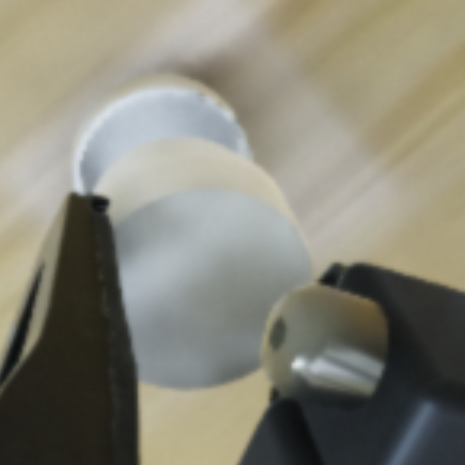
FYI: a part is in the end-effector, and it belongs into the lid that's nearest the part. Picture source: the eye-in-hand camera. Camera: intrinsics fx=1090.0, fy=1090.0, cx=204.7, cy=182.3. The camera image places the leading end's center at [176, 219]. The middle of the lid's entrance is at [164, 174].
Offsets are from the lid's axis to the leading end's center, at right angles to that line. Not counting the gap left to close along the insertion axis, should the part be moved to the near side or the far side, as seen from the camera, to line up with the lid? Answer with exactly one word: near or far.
far
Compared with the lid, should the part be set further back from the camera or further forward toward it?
Further back
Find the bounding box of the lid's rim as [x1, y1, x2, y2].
[80, 94, 246, 251]
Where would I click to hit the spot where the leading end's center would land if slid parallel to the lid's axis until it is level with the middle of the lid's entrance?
[158, 162]
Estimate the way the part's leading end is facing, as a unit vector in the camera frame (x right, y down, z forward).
[-0.17, -0.42, 0.89]
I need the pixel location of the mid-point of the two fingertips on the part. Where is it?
[202, 259]
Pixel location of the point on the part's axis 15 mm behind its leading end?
[190, 264]
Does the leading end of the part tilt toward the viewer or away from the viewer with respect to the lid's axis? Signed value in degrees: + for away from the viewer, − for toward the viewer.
-5
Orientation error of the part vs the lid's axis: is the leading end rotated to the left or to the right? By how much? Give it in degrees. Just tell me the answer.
0 deg
